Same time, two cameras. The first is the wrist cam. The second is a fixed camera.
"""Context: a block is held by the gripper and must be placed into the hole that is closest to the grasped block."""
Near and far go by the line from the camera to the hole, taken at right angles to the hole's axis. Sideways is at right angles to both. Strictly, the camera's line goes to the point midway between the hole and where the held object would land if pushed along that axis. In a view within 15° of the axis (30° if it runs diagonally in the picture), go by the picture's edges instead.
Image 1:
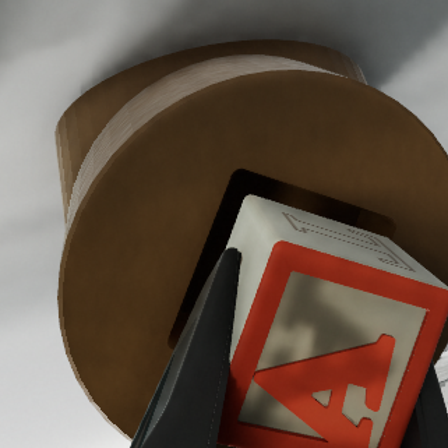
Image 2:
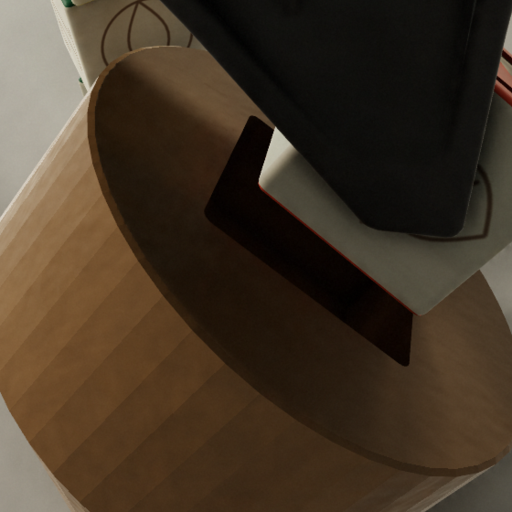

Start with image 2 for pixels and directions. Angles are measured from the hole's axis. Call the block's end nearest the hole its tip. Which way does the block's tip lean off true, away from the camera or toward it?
Toward
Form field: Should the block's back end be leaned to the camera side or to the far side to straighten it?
The back end should be leaned 5° to the camera side.
